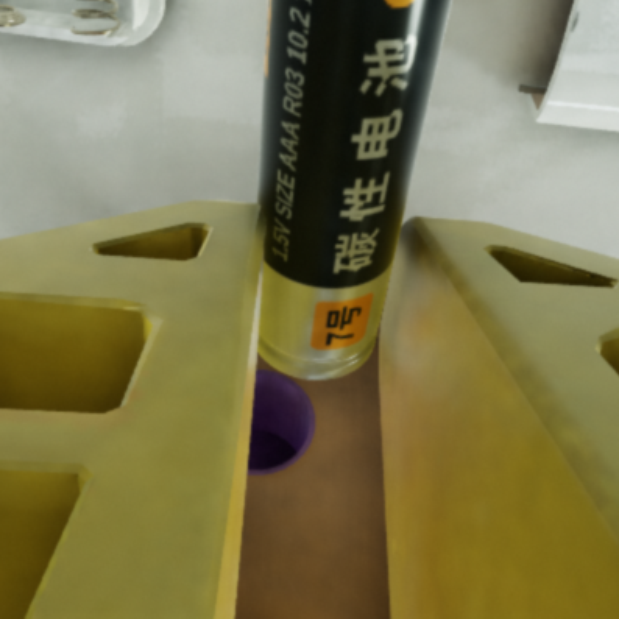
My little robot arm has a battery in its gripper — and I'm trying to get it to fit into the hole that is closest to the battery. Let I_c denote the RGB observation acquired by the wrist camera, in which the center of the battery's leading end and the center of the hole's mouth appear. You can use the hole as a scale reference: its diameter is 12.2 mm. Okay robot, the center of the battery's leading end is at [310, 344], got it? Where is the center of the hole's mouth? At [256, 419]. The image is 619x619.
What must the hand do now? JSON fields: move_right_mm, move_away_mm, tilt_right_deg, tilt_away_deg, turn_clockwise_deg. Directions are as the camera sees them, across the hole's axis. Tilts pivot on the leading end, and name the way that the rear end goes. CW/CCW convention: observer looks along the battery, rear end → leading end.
{"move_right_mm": -4.7, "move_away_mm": 6.0, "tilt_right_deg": -1, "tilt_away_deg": -9, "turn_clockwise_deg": 0}
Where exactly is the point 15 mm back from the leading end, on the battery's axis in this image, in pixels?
[330, 200]
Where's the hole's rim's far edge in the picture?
[260, 373]
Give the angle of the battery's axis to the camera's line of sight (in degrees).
42
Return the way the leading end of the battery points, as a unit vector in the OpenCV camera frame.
[-0.07, 0.70, 0.72]
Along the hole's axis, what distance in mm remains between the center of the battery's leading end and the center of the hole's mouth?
26 mm
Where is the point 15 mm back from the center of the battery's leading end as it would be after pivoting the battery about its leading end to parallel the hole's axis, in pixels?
[325, 223]
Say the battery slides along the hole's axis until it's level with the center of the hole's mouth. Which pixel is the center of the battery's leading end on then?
[295, 471]
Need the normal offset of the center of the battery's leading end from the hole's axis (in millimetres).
8
